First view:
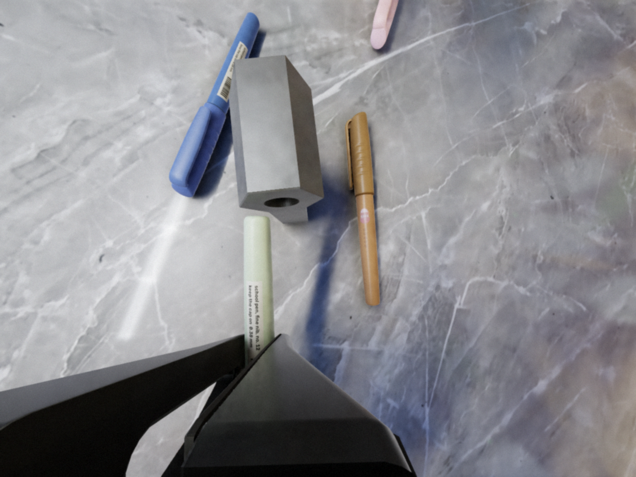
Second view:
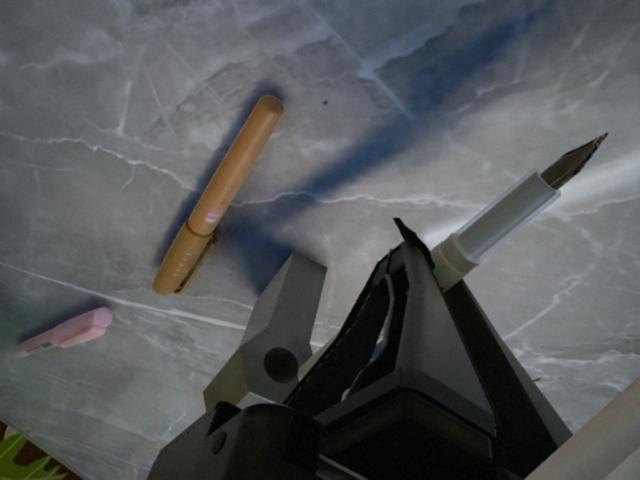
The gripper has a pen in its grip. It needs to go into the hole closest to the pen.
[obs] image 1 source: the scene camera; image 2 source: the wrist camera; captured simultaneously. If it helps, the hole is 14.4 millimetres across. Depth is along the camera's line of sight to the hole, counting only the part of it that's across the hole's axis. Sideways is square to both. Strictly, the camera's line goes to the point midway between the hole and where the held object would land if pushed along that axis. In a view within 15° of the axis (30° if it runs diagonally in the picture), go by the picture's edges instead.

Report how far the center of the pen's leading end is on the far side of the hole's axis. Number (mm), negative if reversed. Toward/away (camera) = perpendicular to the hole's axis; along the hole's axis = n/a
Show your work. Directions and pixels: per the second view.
The second view: leading end at [306, 379], hole at [281, 365]
The first view: leading end at [257, 215], hole at [281, 202]
Let g be the gap along the axis, d the offset away from the second view's camera, and s the offset downward in the second view
s ≈ 10.2 mm
In the second view it looks 3.1 mm out along the axis: 0.54 g + 0.84 d - 0.04 s = 3.1
In the first view it looks 4.2 mm out along the axis: 0.97 g + 0.24 d - 0.09 s = 4.2
Solving: g = 5.0 mm, d = 0.9 mm
Answer: 0.9
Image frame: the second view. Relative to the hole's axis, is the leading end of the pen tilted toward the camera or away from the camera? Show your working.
If it were straight, the pen would be seen about 34° from end-on
It's seen about 45° from end-on
Its tail end leans 45 - 34 = 11° away from the camera, so its leading end points toward the camera
Answer: Toward
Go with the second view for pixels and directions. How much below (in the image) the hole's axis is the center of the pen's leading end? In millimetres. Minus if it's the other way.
10.2
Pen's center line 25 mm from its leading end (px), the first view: [258, 278]
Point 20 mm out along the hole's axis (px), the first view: [287, 251]
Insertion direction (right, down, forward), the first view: [-0.12, -0.99, 0.06]
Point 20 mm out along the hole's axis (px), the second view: [303, 342]
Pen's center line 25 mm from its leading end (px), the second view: [347, 345]
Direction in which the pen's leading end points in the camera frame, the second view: [-0.57, 0.61, 0.55]
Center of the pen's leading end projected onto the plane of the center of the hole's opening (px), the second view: [300, 384]
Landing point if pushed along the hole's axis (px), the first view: [255, 202]
